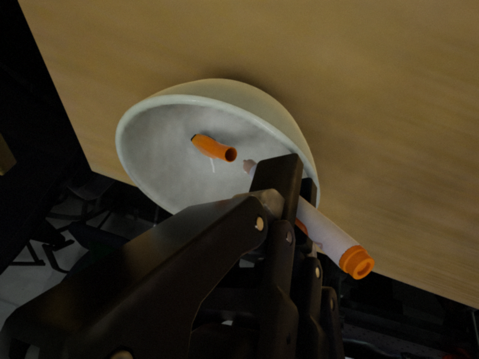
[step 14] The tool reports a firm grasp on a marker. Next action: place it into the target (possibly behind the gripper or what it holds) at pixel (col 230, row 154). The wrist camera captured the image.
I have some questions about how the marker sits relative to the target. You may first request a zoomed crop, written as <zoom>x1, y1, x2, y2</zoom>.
<zoom>180, 100, 280, 200</zoom>
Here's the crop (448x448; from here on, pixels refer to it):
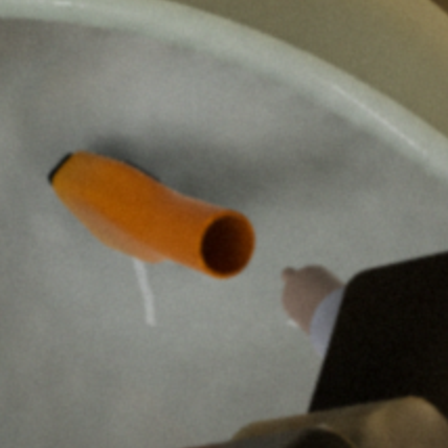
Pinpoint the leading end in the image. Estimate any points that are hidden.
(286, 272)
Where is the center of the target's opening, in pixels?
(226, 245)
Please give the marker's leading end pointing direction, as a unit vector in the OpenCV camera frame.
[-0.39, -0.43, 0.81]
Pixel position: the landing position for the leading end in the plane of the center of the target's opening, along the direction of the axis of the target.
(209, 245)
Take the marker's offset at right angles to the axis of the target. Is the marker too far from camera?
No
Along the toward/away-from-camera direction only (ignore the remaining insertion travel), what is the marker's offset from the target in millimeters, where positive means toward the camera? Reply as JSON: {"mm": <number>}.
{"mm": 2.8}
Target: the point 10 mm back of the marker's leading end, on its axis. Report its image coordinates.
(318, 301)
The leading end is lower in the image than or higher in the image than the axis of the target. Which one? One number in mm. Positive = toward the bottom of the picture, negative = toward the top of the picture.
0.9
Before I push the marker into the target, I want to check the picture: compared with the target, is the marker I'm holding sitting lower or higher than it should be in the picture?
lower
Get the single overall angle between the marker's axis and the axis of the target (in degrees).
14°
